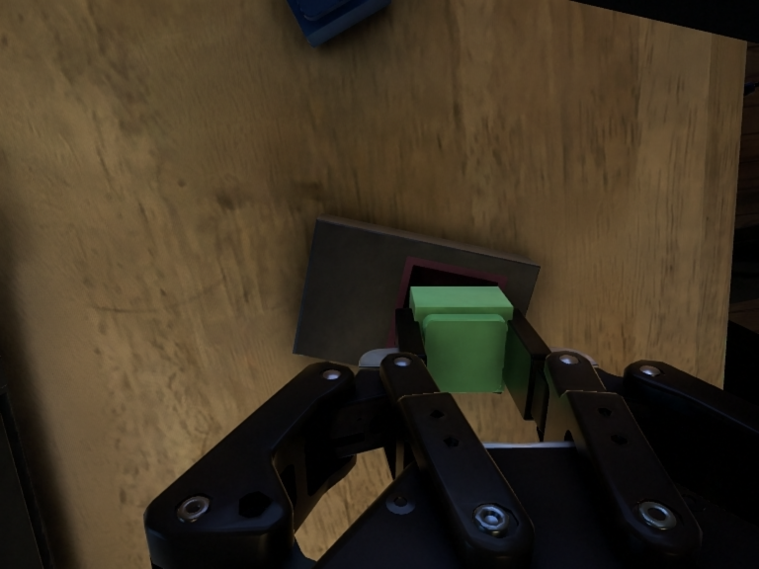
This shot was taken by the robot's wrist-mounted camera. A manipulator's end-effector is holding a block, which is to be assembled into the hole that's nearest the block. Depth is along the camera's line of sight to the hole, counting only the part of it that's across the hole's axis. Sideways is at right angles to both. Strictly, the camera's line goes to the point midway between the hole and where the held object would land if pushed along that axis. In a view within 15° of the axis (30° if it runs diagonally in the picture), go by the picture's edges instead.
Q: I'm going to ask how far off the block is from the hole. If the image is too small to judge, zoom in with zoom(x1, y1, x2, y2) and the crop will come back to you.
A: zoom(350, 230, 540, 420)
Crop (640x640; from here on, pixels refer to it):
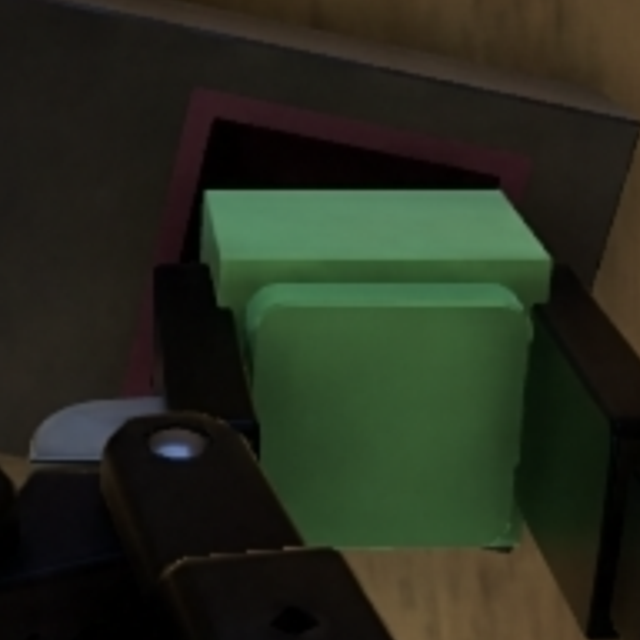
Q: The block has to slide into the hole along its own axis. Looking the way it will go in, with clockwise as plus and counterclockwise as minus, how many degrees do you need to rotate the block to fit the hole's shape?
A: +11°
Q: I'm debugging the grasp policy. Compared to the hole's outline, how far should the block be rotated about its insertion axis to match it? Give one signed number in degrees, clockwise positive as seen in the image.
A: 11°
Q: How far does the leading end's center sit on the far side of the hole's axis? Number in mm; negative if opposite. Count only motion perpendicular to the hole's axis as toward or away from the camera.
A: 3
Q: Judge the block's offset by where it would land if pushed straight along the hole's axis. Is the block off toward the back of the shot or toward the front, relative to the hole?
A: Toward the back
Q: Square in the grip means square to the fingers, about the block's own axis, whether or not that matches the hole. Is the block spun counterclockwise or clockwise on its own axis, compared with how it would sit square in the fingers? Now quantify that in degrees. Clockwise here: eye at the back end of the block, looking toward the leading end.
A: clockwise, 1°
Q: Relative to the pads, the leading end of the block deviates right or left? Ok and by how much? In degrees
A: 0°
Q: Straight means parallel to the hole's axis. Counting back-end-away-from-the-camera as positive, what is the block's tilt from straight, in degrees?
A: 4 degrees
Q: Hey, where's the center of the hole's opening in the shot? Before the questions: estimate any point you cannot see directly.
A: [322, 284]
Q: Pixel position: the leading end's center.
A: [343, 325]
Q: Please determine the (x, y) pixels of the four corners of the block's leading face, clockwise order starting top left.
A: [202, 188], [501, 189], [475, 453], [193, 454]
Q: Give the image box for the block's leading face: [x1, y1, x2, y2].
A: [193, 188, 501, 454]
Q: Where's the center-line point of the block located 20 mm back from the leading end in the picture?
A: [377, 410]
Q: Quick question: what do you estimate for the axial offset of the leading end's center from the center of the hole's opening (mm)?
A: 6 mm
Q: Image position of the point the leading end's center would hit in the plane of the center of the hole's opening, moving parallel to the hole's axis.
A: [336, 307]
